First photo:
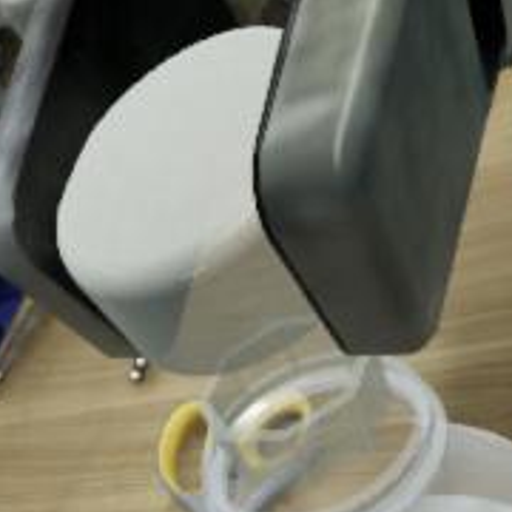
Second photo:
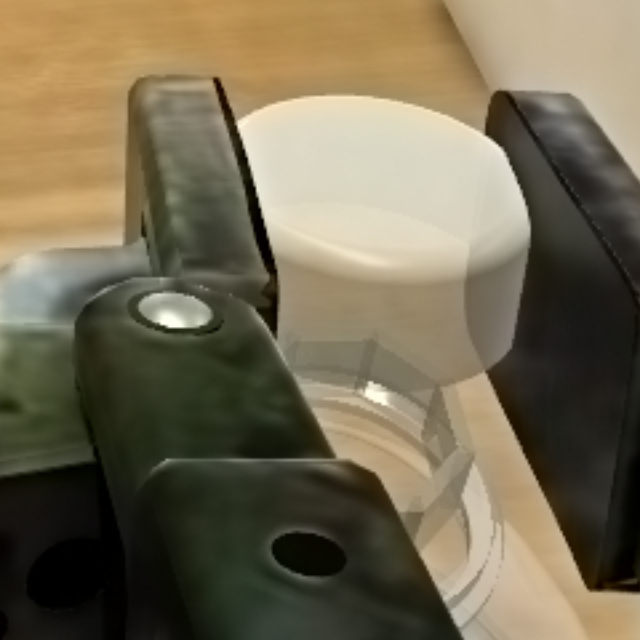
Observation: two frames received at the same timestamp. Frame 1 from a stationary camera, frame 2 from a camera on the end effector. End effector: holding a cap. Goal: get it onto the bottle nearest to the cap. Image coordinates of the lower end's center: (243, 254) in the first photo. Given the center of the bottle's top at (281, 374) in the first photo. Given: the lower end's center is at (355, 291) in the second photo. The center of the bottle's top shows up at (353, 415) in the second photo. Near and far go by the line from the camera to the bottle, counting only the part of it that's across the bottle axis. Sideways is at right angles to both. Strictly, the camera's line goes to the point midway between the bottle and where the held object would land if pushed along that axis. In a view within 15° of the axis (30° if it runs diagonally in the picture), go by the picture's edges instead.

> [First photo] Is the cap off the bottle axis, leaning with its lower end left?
no
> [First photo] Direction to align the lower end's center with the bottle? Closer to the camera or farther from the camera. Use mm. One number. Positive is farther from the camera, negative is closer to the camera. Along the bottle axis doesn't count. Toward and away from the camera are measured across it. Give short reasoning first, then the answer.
The first photo: lower end at (243, 254), bottle at (281, 374)
The second photo: lower end at (355, 291), bottle at (353, 415)
Let g be the gap along the axis, d the offset away from the first photo's camera, and s the offset to the right in the first photo
s ≈ 1.2 mm
In the first photo it looks 10.8 mm out along the axis: 0.81 g + 0.58 d - 0.01 s = 10.8
In the second photo it looks 9.4 mm out along the axis: 0.64 g - 0.42 d - 0.64 s = 9.4
Solving: g = 14.7 mm, d = -1.9 mm
Final answer: 1.9
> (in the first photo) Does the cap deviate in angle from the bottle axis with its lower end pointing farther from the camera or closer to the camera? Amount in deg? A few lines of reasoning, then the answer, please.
If it were straight, the cap would be seen about 63° from end-on
It's seen about 52° from end-on
Its top leans 63 - 52 = 11° closer to the camera, so its lower end points farther from the camera
Final answer: 11° farther
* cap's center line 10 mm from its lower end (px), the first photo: (185, 162)
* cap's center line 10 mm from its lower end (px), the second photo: (369, 184)
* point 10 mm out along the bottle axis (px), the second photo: (373, 337)
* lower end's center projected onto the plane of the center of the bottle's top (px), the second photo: (327, 407)
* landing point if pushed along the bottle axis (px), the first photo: (296, 378)
